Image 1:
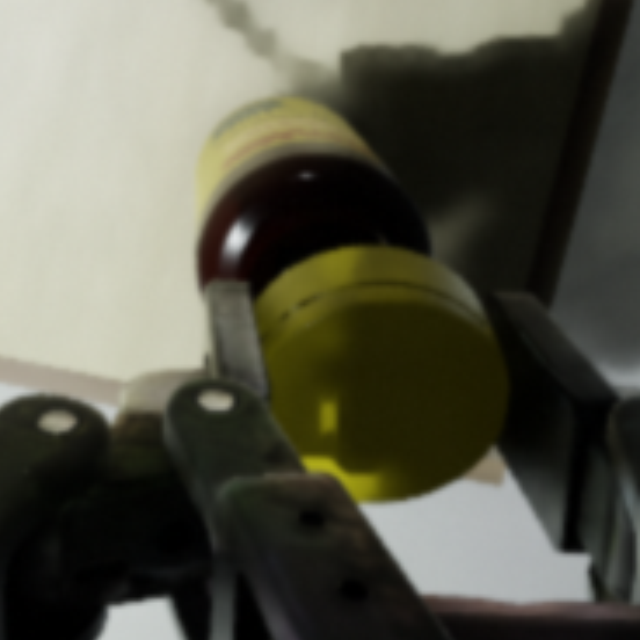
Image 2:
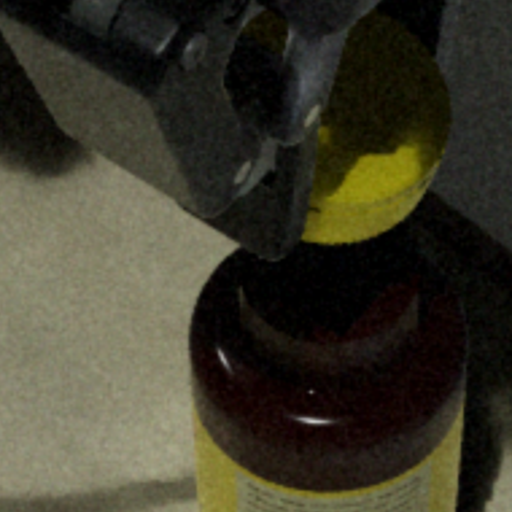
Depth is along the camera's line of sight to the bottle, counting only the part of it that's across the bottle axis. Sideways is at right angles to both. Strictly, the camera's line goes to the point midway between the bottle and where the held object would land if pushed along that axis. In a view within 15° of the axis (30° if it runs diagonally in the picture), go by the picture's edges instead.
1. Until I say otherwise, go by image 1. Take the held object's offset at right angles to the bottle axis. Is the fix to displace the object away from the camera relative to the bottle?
Yes
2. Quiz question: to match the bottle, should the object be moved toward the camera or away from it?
Away from it
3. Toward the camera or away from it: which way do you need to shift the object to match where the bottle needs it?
Away
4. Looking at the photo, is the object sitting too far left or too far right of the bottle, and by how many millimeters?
Too far right, 3 mm
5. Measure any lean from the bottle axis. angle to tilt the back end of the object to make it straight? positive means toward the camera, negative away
+14.3°
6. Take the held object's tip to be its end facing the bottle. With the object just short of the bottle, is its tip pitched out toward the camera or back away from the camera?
Out toward the camera
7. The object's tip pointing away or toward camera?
toward
